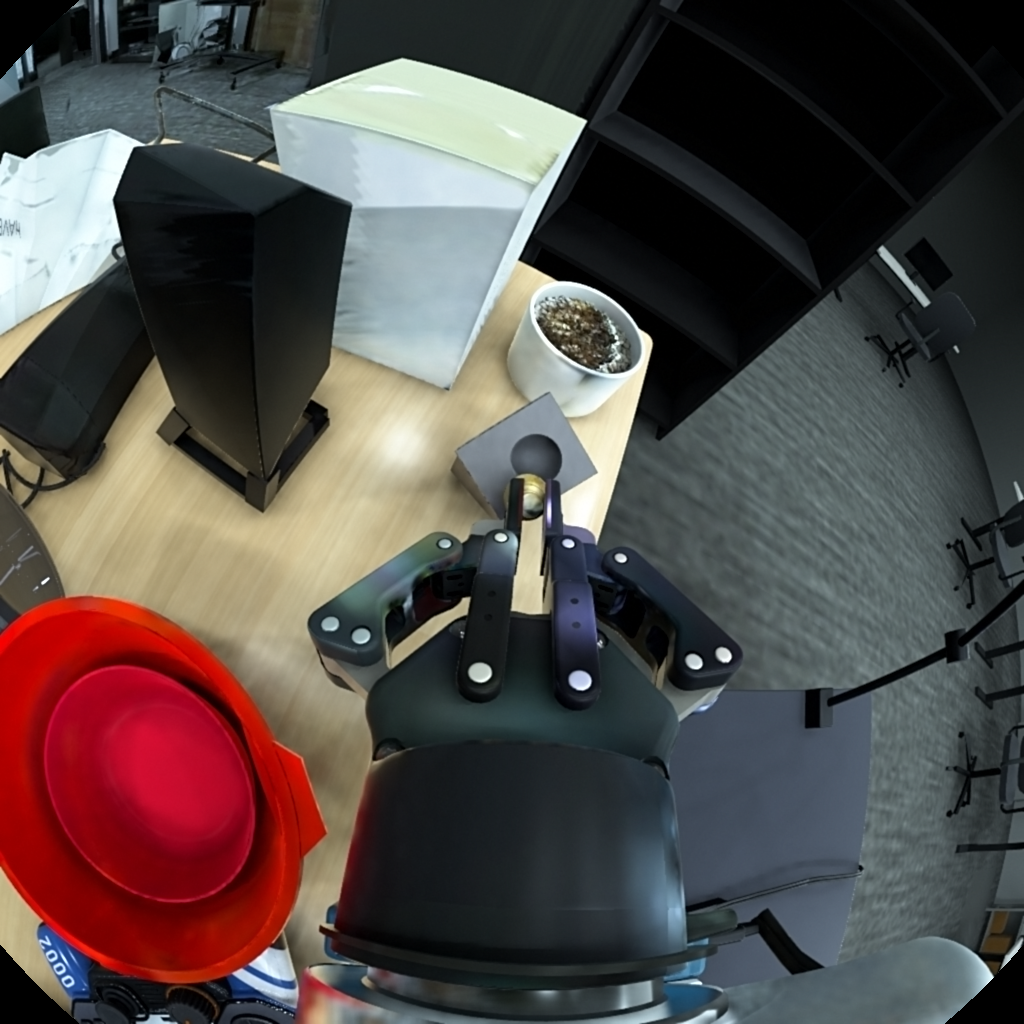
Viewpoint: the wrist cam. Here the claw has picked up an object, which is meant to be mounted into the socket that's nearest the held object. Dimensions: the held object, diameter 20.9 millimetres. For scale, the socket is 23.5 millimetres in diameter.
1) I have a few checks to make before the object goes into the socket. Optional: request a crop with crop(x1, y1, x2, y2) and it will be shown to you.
crop(430, 370, 650, 590)
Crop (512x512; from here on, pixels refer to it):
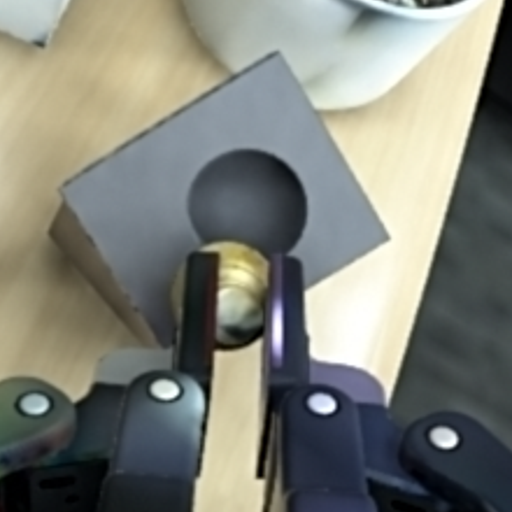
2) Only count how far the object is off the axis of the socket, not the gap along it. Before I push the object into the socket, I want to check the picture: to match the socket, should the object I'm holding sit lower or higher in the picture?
higher
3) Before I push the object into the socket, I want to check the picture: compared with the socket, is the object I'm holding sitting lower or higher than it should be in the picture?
lower
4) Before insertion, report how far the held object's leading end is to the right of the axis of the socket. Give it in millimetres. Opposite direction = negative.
-4.1
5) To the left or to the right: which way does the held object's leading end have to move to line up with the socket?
right
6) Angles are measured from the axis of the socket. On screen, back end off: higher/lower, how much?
Higher, 5°
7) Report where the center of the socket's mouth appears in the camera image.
(246, 209)
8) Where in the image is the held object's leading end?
(225, 296)
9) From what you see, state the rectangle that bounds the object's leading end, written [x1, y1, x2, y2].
[171, 242, 279, 349]
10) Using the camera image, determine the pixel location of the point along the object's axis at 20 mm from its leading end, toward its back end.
(230, 309)
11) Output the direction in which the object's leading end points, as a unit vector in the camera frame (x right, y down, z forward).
[-0.01, -0.14, 0.99]
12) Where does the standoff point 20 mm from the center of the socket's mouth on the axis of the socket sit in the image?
(251, 224)
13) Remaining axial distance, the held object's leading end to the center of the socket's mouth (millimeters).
Unclear when looking along the axis: about 0 to 16 mm. A look from the side would settle it.
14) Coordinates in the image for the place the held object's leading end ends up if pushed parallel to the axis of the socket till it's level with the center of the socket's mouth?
(225, 294)
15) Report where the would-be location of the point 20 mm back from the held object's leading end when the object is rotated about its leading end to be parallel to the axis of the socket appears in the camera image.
(227, 320)
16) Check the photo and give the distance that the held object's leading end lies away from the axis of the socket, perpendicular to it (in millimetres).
17.1 mm
